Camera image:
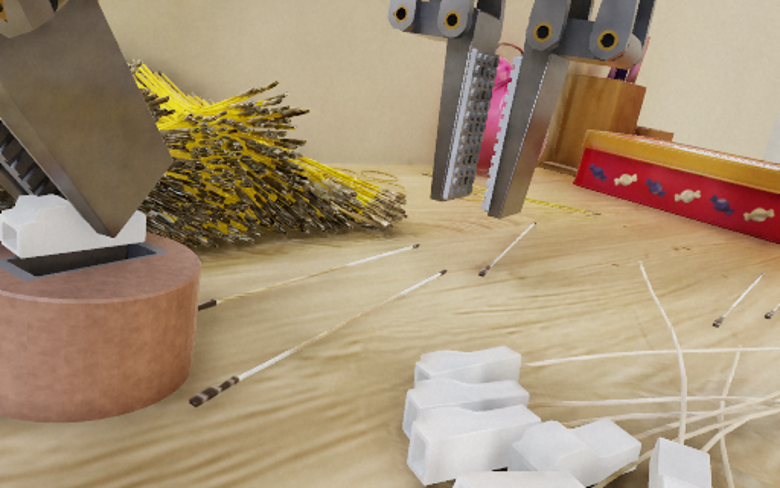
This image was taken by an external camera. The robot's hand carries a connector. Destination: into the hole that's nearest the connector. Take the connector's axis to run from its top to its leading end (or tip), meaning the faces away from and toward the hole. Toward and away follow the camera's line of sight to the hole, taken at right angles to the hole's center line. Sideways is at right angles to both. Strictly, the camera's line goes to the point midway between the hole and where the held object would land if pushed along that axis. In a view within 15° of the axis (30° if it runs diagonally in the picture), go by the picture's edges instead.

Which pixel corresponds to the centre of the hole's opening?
(87, 256)
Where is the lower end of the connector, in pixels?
(77, 243)
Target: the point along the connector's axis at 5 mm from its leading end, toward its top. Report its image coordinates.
(77, 221)
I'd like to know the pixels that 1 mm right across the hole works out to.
5.3
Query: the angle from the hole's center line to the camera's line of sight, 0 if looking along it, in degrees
70°
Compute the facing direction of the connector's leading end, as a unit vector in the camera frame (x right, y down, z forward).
[-0.16, 0.95, 0.28]
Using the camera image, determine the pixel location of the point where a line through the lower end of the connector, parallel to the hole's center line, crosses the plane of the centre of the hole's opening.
(77, 245)
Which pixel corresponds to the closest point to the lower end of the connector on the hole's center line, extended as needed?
(87, 253)
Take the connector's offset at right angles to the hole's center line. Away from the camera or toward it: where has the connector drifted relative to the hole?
Away from it
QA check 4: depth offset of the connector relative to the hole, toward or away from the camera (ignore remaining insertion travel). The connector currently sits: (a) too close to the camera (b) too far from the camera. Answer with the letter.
b
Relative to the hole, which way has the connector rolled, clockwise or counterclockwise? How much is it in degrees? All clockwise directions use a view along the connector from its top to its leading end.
Clockwise, 7°
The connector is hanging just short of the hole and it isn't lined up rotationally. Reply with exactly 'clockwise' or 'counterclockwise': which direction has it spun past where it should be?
clockwise
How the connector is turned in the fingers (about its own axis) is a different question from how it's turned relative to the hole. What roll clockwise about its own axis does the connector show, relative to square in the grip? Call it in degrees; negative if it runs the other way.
19
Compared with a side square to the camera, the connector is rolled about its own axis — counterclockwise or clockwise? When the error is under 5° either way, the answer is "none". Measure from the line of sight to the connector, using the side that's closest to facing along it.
Counterclockwise
